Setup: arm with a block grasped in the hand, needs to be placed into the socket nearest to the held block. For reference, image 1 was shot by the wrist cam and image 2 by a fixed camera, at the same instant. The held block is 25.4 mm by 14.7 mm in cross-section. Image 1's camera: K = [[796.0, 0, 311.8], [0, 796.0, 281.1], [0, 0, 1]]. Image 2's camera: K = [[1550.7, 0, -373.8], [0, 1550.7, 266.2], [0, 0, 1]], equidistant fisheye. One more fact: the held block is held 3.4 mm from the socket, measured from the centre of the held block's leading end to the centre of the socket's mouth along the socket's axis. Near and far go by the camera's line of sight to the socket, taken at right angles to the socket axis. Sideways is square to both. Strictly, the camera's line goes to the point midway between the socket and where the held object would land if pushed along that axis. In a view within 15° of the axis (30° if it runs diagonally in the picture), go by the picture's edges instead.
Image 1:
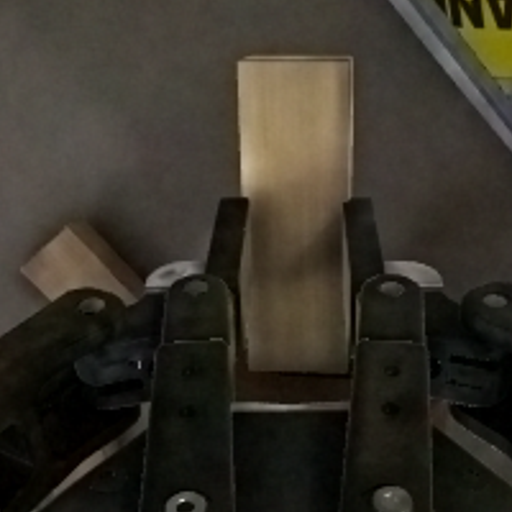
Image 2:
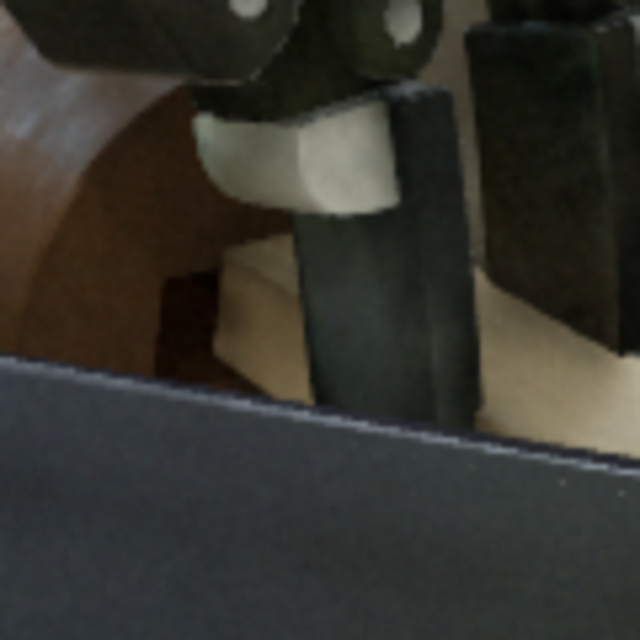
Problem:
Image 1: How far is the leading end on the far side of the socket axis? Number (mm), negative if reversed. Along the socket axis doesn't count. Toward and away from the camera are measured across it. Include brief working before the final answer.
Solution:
Image 1: leading end at [300, 360], socket at [322, 363]
Image 2: leading end at [294, 281], socket at [241, 320]
Let g be the gap along the axis, d the offset away from image 1's camera, and s the offset to the right in image 1
s ≈ -6.0 mm
In image 1 it looks 0.8 mm out along the axis: 0.9 g + 0.44 d + 0.01 s = 0.8
In image 2 it looks -7.9 mm across the axis (down is positive): 0.74 d + 0.67 s = -7.9
Solving: g = 3.5 mm, d = -5.2 mm
=> -5.2
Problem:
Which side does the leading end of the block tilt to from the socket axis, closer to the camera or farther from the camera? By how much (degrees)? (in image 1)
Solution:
Closer, 1°
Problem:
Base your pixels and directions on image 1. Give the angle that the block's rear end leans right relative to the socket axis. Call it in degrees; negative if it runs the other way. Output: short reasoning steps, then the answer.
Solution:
Leading end at [300, 360]
50 mm back along its center line: [298, 171]
If it were straight, that would be at [300, 172]
The difference has a component of 2.3 px left
At about 4.16 px/mm, that's 2.3 / 4.16 = 0.6 mm
Its rear end leans asin(0.6 / 50) = 1° that way, so its leading end points right
=> -1
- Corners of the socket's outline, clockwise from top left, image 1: [278, 348], [374, 354], [371, 380], [267, 374]
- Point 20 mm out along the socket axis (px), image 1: [323, 294]
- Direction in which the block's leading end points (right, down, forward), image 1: [0.01, 0.94, 0.33]
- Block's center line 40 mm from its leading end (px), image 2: [515, 421]
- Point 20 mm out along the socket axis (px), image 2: [339, 386]
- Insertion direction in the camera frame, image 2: [-0.28, -0.36, 0.89]
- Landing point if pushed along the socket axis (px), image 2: [278, 272]
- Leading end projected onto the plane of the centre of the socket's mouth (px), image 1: [300, 372]
